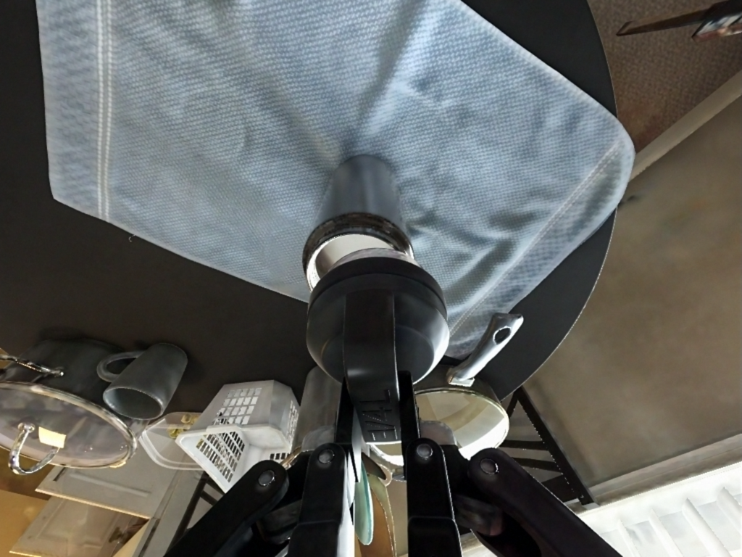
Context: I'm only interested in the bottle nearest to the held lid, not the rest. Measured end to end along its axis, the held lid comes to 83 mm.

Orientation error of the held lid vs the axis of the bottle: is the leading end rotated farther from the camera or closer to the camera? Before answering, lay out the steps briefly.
If it were straight, the held lid would be seen about 37° from end-on
It's seen about 40° from end-on
Its back end leans 40 - 37 = 3° farther from the camera, so its leading end points closer to the camera
So: Closer
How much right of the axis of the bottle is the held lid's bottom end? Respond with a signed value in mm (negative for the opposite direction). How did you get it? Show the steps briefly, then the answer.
Leading end at (376, 293), bottle at (357, 279)
Gap along the axis ≈ 24.3 mm
Pushed straight in, it lands at (375, 272)
Its miss has a component of 18.0 px right
Scale that way ≈ 1.41 px/mm
Offset = 18.0 / 1.41 = 12.8 mm
So: 12.8
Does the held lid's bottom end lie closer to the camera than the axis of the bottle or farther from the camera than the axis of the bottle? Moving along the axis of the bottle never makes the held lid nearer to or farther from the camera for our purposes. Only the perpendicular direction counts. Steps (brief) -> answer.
Leading end at (376, 293), bottle at (357, 279)
Gap along the axis ≈ 24.3 mm
Pushed straight in, it lands at (375, 272)
Its miss has a component of 7.6 px closer to the camera
Scale that way ≈ 1.18 px/mm
Offset = 7.6 / 1.18 = 6.4 mm
So: Closer
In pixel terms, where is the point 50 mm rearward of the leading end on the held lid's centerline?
(377, 356)
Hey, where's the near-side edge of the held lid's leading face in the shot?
(378, 247)
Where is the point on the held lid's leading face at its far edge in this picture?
(374, 330)
